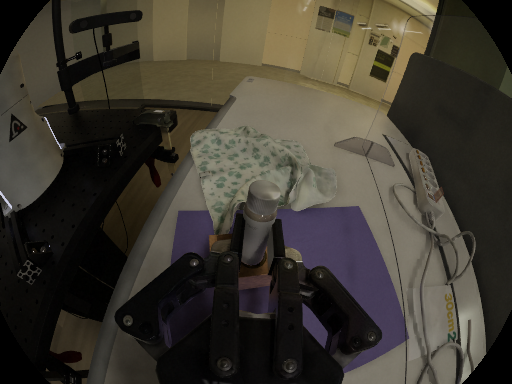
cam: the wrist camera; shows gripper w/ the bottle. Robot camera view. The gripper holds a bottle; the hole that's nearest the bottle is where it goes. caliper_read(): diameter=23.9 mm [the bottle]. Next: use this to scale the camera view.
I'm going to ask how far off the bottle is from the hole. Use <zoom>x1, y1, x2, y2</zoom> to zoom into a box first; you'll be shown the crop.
<zoom>190, 120, 350, 280</zoom>
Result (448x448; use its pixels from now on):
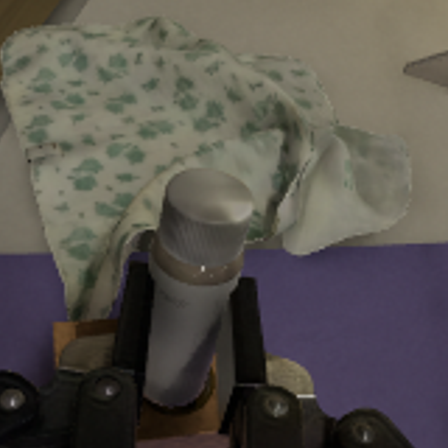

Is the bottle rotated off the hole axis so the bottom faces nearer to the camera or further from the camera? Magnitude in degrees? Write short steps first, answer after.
If it were straight, the bottle would be seen about 24° from end-on
It's seen about 33° from end-on
Its top leans 33 - 24 = 9° further from the camera, so its bottom points nearer to the camera
Answer: 9° nearer

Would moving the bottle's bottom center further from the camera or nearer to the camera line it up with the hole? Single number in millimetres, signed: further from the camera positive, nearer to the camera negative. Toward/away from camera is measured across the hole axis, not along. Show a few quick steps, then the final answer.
Bottom at (168, 378), hole at (174, 378)
Gap along the axis ≈ 18.5 mm
Pushed straight in, it lands at (163, 398)
Its miss has a component of 21.9 px nearer to the camera
Scale that way ≈ 2.48 px/mm
Offset = 21.9 / 2.48 = 8.8 mm
Answer: 8.8

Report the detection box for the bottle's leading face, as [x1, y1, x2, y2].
[133, 349, 203, 408]

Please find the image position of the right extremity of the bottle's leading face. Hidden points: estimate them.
(203, 386)

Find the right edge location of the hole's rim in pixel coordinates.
(210, 387)

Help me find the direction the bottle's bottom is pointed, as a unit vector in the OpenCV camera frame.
[-0.14, 0.77, 0.62]

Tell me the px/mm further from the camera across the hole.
2.4

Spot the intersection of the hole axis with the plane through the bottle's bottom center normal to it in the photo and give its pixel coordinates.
(180, 356)
